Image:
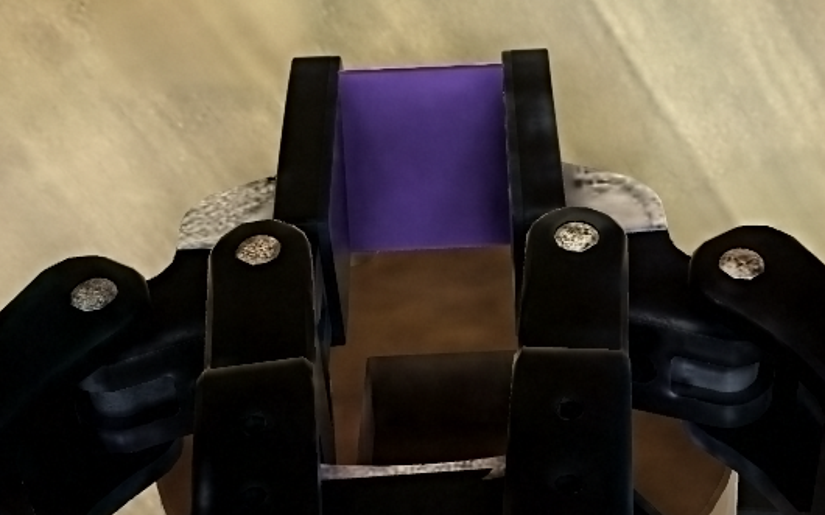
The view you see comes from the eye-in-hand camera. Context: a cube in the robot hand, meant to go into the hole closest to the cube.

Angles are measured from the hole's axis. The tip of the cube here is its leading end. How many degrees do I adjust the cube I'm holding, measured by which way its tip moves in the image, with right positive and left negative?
2°

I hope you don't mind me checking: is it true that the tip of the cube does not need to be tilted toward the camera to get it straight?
Yes

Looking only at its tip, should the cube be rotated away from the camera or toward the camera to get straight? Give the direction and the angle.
Away from the camera, 25°
